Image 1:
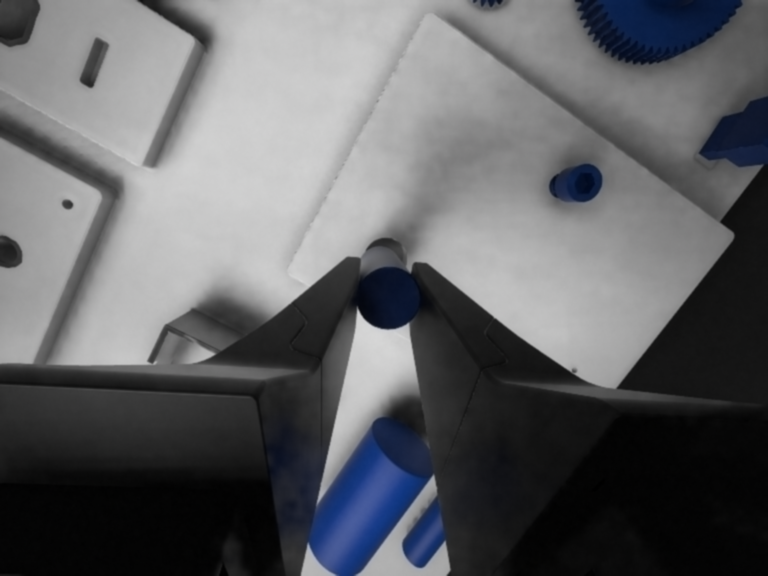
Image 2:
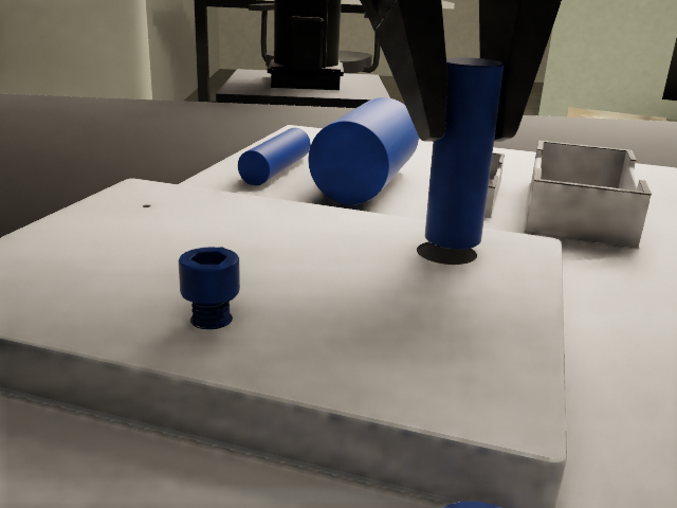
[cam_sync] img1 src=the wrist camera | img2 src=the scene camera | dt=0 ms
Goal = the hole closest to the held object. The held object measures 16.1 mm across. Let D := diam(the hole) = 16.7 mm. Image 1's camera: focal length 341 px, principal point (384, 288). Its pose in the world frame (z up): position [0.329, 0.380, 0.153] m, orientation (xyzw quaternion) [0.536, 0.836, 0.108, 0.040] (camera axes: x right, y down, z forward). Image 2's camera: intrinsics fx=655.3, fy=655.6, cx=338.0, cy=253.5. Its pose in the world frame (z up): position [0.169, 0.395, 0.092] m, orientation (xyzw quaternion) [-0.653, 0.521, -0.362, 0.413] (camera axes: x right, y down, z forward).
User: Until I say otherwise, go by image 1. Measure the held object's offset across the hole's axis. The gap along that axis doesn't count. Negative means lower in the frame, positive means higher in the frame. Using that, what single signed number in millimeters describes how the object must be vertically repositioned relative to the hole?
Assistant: +3 mm

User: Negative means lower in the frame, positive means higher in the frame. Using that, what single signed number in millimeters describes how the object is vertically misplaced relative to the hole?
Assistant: -3 mm

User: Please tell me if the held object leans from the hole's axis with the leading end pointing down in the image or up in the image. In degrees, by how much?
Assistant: 0°
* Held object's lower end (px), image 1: (379, 267)
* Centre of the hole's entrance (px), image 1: (385, 259)
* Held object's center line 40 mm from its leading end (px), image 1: (386, 290)
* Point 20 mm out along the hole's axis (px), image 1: (388, 267)
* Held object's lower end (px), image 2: (452, 239)
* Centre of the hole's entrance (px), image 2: (446, 251)
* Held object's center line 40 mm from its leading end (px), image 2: (467, 97)
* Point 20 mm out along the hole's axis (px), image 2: (454, 184)
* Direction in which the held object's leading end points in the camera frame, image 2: [-0.03, 0.92, 0.40]
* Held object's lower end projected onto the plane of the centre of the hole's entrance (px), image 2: (451, 247)
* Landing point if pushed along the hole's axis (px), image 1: (379, 265)

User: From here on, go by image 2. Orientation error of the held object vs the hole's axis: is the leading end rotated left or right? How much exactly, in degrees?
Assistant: Right, 1°

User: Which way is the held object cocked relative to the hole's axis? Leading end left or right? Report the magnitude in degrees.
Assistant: Right, 1°

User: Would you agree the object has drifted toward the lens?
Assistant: No

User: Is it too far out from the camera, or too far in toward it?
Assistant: Too far out from the camera, 3 mm.
